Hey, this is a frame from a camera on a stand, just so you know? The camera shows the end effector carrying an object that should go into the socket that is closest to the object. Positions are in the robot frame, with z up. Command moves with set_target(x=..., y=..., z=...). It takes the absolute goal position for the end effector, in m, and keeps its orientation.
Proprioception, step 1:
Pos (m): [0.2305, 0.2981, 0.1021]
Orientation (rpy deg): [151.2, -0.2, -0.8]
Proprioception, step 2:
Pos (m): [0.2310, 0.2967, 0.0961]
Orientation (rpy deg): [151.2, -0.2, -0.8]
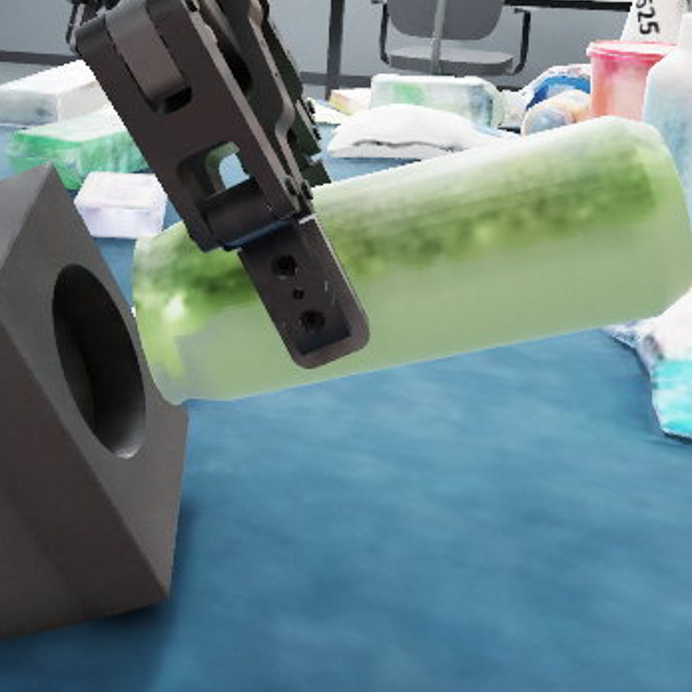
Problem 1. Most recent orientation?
[151.2, -0.2, -0.8]
